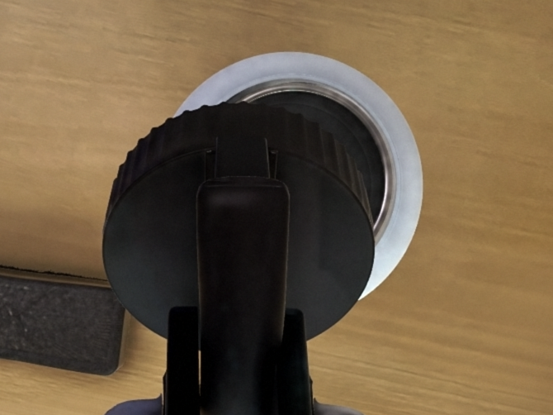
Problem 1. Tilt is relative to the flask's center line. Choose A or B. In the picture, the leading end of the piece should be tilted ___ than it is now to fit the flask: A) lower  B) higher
A

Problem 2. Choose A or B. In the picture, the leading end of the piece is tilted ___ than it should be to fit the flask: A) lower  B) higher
B

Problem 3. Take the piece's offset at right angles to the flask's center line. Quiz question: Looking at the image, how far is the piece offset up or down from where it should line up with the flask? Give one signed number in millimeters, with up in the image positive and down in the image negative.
-10 mm

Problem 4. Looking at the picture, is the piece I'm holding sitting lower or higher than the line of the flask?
lower

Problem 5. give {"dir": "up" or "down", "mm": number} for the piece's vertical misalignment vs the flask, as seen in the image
{"dir": "down", "mm": 10}

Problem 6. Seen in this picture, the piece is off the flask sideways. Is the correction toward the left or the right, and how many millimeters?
Toward the right, 16 mm

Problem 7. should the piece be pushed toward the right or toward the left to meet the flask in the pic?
toward the right
